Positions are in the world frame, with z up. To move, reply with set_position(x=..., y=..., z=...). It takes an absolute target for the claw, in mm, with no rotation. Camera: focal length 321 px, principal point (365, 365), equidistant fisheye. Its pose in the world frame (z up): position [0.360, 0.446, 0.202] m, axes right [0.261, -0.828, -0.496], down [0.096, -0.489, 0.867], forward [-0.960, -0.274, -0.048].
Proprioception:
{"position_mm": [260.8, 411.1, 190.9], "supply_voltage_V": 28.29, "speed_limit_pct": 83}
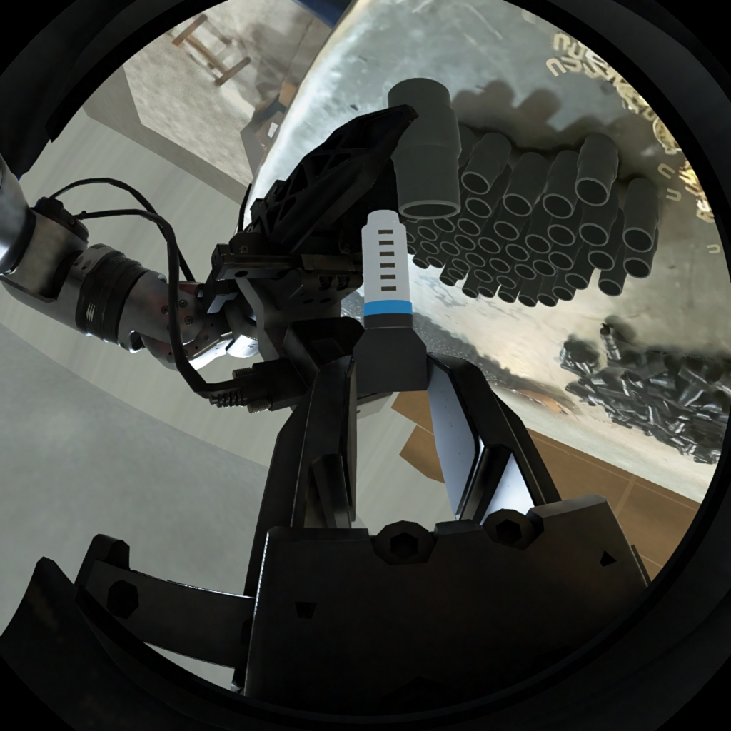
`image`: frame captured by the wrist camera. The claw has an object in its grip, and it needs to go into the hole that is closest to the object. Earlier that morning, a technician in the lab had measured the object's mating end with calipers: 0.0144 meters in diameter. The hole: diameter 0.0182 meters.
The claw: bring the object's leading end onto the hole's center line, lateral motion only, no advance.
set_position(x=265.5, y=398.5, z=182.6)
